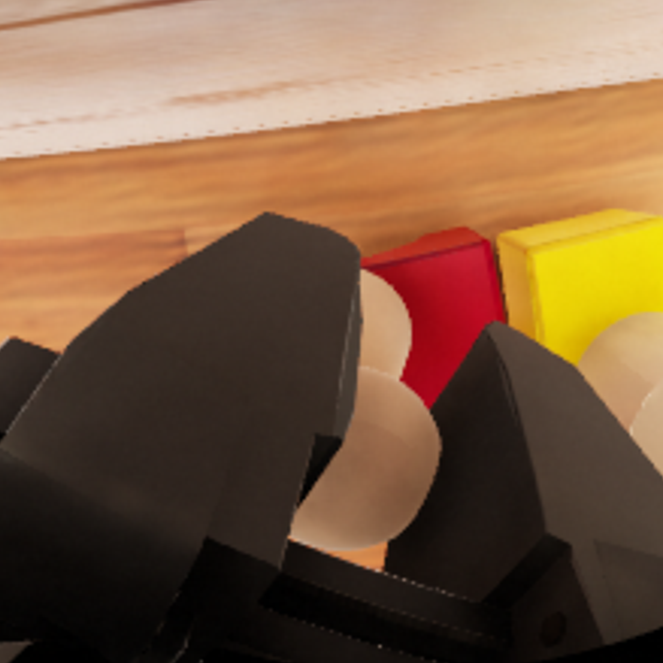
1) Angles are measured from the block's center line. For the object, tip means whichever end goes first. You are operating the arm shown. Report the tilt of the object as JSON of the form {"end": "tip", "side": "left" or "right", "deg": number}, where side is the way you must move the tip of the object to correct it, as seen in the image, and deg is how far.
{"end": "tip", "side": "right", "deg": 2}
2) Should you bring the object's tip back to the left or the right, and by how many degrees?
The right, 2°
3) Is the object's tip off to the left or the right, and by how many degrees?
The left, 2°
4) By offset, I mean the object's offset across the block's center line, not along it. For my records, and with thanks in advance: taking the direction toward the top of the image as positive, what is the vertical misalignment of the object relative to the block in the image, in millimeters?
+4.8 mm
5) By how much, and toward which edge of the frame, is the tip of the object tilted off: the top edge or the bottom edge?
2° toward the top edge
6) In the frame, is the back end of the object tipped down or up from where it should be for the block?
down
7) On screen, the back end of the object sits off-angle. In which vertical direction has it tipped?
Down
